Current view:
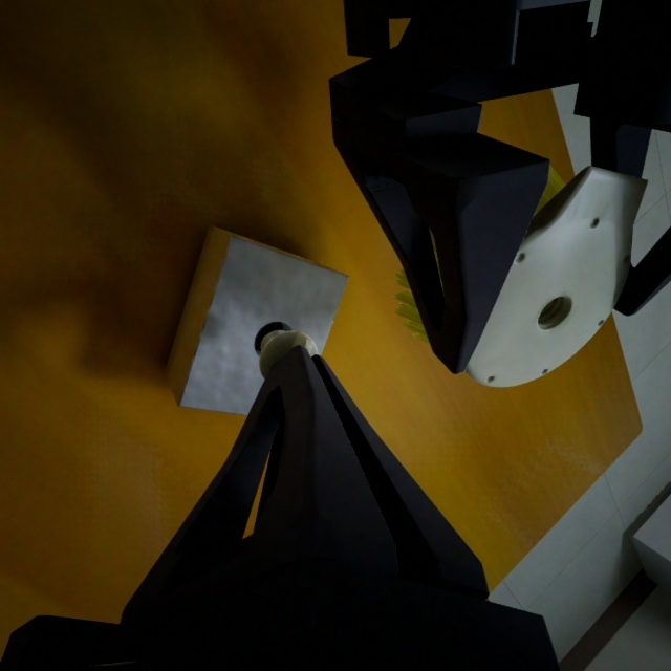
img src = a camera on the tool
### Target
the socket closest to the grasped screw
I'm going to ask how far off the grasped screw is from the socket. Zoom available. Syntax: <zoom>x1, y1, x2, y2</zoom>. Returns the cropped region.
<zoom>200, 260, 330, 390</zoom>
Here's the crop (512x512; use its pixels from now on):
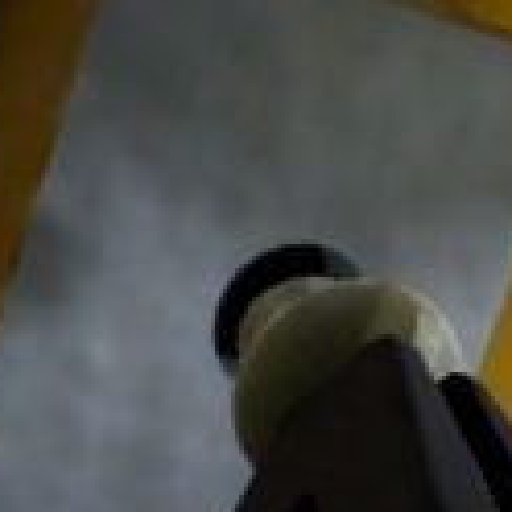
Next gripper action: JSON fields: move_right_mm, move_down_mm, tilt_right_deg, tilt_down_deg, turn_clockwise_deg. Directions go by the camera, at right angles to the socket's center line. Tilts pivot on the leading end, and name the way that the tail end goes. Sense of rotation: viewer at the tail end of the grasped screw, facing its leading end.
{"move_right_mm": 5.8, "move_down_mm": 6.4, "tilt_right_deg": 2, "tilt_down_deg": -2, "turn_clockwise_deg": 0}
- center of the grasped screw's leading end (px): (298, 331)
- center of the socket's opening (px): (294, 323)
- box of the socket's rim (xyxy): [212, 242, 373, 403]
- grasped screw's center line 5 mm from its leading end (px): (315, 352)
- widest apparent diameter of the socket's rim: 170 px
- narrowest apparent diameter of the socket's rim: 150 px
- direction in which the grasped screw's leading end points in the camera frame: [-0.41, -0.34, 0.85]
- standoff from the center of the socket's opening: 19 mm
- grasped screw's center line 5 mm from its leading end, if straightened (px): (317, 349)
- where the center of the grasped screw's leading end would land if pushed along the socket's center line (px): (235, 272)
